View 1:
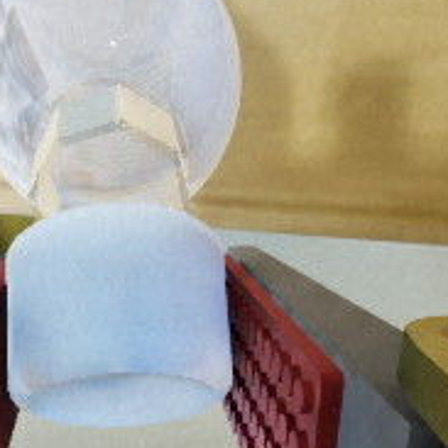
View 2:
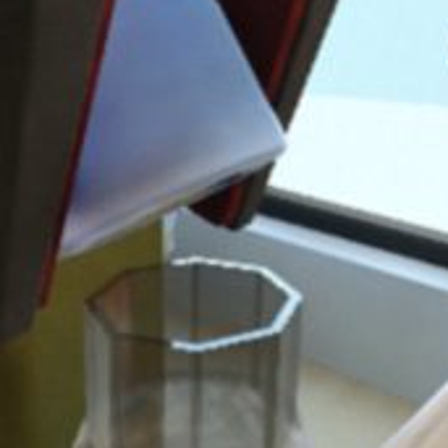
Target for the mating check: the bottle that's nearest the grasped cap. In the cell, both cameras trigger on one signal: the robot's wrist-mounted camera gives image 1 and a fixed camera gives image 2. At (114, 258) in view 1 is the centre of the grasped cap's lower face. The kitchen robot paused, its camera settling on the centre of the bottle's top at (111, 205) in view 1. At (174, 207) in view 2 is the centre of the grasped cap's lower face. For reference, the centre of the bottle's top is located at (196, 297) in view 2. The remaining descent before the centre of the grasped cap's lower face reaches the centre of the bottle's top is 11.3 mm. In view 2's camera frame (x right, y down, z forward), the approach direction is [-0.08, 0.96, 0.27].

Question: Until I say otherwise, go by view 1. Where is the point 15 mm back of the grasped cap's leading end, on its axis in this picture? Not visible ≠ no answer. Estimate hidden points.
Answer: (118, 352)

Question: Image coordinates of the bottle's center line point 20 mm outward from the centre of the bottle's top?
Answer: (112, 267)

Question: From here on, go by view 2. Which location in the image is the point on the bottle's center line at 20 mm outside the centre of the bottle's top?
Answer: (199, 141)

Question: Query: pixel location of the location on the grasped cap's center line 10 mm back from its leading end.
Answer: (138, 132)

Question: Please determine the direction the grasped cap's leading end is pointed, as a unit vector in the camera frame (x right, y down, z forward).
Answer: [0.43, 0.90, 0.03]

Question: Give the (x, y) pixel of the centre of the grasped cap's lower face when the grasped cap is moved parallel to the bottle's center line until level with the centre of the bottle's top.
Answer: (173, 292)

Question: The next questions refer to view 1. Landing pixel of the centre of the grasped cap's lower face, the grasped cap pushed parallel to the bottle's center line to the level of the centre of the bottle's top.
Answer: (113, 225)

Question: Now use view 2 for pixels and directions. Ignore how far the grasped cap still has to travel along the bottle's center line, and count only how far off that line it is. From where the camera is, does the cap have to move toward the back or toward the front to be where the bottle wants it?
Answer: front

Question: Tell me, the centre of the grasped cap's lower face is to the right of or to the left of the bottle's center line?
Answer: left

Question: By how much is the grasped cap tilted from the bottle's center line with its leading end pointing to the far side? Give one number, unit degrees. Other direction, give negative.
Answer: -20

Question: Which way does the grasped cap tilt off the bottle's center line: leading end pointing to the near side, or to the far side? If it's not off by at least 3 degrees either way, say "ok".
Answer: near side
